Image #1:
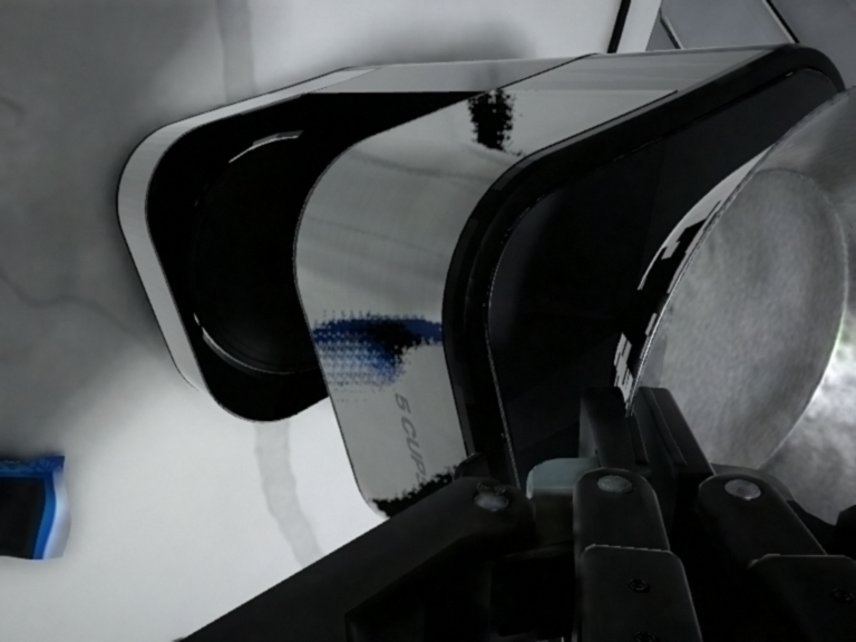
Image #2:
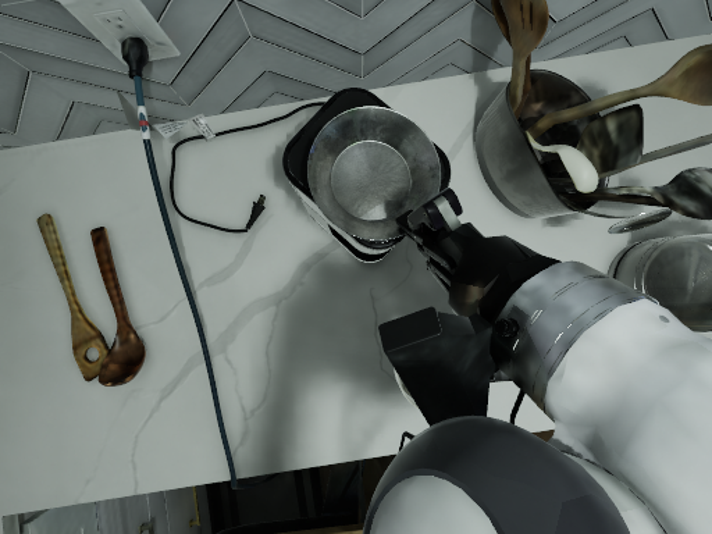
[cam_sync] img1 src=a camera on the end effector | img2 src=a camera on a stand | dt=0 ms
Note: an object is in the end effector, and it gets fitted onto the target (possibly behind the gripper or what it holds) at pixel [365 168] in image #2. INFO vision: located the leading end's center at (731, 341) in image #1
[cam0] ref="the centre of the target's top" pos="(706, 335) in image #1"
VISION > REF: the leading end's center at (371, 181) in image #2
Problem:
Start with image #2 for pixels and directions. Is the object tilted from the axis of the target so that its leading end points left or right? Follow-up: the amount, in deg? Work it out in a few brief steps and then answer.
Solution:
Leading end at (371, 181)
30 mm back along its center line: (375, 172)
If it were straight, that would be at (371, 172)
The difference has a component of 3.3 px right
At about 1.01 px/mm, that's 3.3 / 1.01 = 3.3 mm
Its rear end leans asin(3.3 / 30) = 6° that way, so its leading end points left
Answer: 6° left

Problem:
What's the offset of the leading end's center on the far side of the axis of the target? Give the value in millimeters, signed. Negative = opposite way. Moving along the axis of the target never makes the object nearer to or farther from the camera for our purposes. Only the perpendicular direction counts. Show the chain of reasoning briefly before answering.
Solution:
Image #2: leading end at (371, 181), target at (365, 168)
Image #1: leading end at (731, 341), target at (706, 335)
Let g be the gap along the axis, d the offset away from image #2's camera, and s the offset to the right in image #2
s ≈ 6.5 mm
In image #2 it looks -12.9 mm out along the axis: 0.3 g + 0.95 d - 0.02 s = -12.9
In image #1 it looks 6.1 mm out along the axis: 0.84 g + 0.51 d - 0.16 s = 6.1
Solving: g = 20.6 mm, d = -20.0 mm
Answer: -20.0

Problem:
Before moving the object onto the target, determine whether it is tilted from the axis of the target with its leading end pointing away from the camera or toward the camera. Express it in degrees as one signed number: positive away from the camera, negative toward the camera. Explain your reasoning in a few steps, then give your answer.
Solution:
Leading end at (371, 181)
30 mm back along its center line: (375, 172)
If it were straight, that would be at (371, 172)
The difference has a component of 0.8 px away from the camera
At about 0.99 px/mm, that's 0.8 / 0.99 = 0.8 mm
Its rear end leans asin(0.8 / 30) = 2° that way, so its leading end points toward the camera
Answer: -2
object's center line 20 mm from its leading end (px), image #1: (805, 369)
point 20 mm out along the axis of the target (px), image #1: (771, 351)
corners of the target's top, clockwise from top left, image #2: (352, 81), (457, 170), (379, 258), (274, 166)
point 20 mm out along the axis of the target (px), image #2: (366, 162)
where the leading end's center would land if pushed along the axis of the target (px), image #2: (370, 186)
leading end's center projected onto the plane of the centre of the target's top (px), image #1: (663, 324)

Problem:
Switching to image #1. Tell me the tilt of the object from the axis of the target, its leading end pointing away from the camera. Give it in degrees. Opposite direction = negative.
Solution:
0
